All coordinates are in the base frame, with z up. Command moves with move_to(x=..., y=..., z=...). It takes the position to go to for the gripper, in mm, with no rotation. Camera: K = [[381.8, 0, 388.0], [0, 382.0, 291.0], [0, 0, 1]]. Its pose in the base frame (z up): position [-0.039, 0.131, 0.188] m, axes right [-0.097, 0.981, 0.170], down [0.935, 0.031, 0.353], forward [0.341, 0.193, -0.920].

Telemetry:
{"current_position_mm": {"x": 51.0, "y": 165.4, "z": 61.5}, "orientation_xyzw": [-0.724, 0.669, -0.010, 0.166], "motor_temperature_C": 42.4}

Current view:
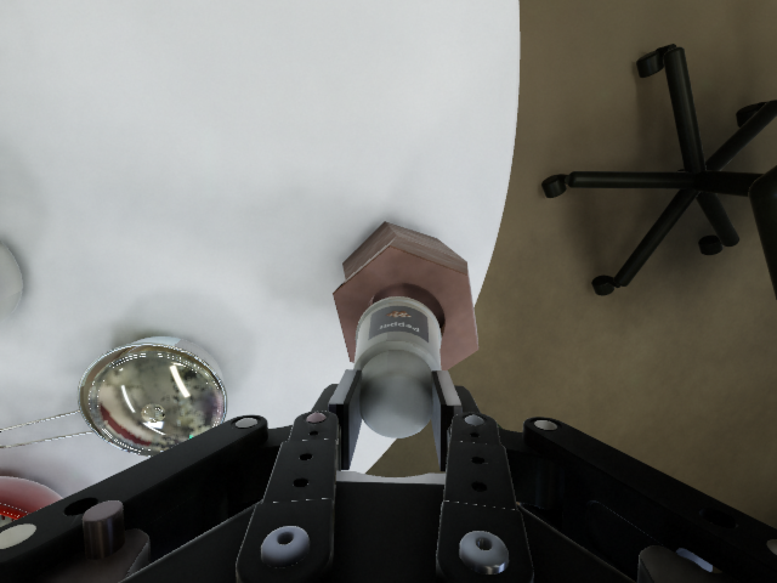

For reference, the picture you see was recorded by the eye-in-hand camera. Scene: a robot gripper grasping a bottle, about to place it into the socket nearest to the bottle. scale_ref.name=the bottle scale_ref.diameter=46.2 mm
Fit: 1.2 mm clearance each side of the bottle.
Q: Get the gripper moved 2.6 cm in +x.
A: move_to(x=77.0, y=165.4, z=61.5)

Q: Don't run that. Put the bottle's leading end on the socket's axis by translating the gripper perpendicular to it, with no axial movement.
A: move_to(x=51.4, y=165.9, z=61.7)
